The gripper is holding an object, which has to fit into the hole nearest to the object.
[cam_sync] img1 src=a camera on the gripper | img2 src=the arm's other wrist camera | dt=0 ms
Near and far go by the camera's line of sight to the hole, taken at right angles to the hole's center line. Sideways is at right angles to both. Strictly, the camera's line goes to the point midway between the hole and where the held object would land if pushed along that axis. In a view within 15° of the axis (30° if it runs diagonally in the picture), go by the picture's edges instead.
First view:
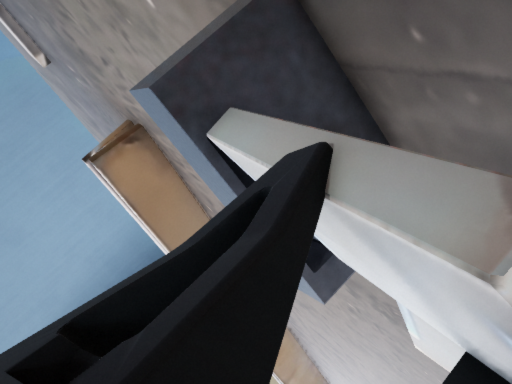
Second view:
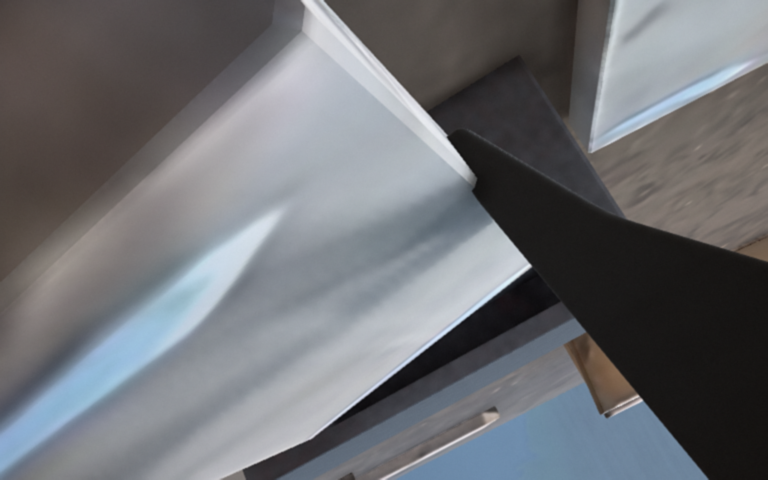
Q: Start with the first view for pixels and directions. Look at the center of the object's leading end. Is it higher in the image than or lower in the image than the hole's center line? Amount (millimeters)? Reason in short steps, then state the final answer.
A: Leading end at (287, 186), hole at (276, 197)
Gap along the axis ≈ 11.2 mm
Pushed straight in, it lands at (274, 183)
Its miss has a component of 13.2 px toward the top of the picture
Scale that way ≈ 2.4 px/mm
Offset = 13.2 / 2.4 = 5.5 mm
Answer: higher, 5.5 mm
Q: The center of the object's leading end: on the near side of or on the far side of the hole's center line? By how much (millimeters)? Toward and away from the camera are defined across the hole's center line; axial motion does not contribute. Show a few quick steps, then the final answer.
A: The first view: leading end at (287, 186), hole at (276, 197)
The second view: leading end at (408, 327), hole at (442, 332)
Let g be the gap along the axis, d the offset away from the first view's camera, and s the offset downward in the first view
s ≈ -5.5 mm
In the first view it looks 2.7 mm out along the axis: 0.48 g + 0.88 d + 0.02 s = 2.7
In the second view it looks 2.5 mm across the axis (down is positive): -1.0 d + 0.07 s = 2.5
Solving: g = 11.1 mm, d = -2.9 mm
Answer: near side, 2.9 mm
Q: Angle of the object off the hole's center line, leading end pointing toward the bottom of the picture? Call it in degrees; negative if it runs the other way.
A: -6
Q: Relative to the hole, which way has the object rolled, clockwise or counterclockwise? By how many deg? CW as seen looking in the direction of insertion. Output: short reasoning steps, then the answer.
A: Across its leading end, its midline runs from (275, 200) to (299, 172)
Matched to the hole, that would run from (273, 198) to (301, 174)
So it's rolled about 8° counterclockwise
Answer: counterclockwise, 8 degrees
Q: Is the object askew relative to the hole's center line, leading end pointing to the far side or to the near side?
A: far side
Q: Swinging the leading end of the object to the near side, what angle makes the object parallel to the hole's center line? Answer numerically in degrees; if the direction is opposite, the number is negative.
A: +7
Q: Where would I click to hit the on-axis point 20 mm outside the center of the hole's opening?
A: (300, 204)
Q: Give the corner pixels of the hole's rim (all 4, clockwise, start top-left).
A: (205, 137), (234, 111), (338, 249), (314, 273)
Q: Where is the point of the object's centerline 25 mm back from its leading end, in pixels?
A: (311, 199)
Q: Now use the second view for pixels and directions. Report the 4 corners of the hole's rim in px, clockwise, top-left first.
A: (306, 376), (561, 232), (592, 283), (329, 428)
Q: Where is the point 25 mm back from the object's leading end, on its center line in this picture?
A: (379, 330)
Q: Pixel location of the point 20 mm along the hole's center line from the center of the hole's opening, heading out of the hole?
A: (422, 323)
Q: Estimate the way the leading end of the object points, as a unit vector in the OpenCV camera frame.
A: [0.29, 0.08, 0.95]
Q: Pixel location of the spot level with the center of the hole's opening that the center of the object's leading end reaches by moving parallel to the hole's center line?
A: (420, 332)
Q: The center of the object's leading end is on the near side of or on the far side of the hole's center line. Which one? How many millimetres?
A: far side, 5.7 mm
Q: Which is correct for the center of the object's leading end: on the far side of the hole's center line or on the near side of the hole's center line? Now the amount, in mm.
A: far side, 5.7 mm
